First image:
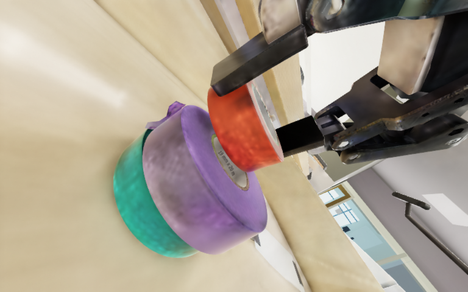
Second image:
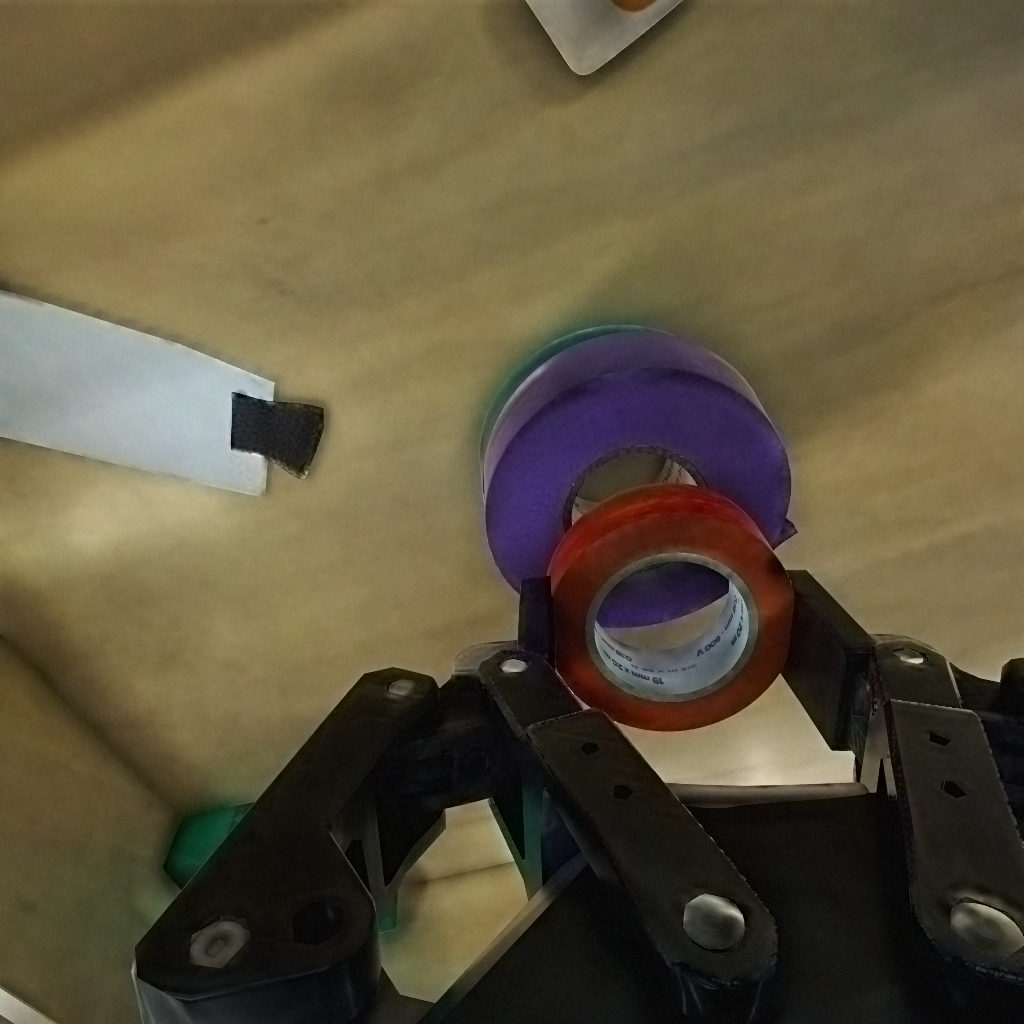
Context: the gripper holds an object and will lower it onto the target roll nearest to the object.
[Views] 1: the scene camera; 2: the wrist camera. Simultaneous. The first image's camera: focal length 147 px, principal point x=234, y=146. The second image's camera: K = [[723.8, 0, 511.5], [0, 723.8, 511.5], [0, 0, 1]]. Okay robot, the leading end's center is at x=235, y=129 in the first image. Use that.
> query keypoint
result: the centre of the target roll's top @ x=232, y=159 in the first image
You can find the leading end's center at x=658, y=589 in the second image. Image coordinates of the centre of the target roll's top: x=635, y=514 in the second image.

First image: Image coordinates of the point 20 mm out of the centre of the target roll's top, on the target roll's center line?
x=264, y=140
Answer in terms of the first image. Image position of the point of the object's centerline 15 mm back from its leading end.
x=258, y=118
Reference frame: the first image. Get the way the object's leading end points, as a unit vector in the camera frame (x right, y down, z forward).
[-0.86, 0.35, 0.37]
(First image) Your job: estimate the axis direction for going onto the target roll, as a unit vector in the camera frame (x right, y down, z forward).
[-0.82, 0.53, 0.23]
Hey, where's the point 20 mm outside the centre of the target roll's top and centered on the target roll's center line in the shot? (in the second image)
x=651, y=565
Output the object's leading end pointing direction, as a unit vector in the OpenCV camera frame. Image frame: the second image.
[0.03, -0.33, 0.94]
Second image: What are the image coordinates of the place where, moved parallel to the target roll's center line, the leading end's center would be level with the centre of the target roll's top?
x=651, y=566
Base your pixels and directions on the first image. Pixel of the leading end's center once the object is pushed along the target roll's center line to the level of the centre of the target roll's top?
x=222, y=137
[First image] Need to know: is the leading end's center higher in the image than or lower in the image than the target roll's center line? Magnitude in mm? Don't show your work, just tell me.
Higher, 13.4 mm
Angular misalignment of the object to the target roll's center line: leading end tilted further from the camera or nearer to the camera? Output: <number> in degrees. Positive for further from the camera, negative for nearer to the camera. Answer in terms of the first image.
8.7
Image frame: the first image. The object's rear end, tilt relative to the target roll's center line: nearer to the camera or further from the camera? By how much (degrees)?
Nearer, 8.7°
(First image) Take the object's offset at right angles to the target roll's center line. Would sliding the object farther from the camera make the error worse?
Yes
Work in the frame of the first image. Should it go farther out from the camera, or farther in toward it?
Farther in toward the camera, 8.6 mm.
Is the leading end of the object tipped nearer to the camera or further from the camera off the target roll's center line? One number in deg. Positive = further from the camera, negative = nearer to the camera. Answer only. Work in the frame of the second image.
13.3
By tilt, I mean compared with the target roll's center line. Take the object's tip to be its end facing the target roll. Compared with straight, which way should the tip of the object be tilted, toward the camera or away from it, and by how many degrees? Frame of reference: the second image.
Toward the camera, 13.3°
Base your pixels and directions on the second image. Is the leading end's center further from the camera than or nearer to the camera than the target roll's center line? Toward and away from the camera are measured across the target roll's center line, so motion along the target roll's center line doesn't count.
Further
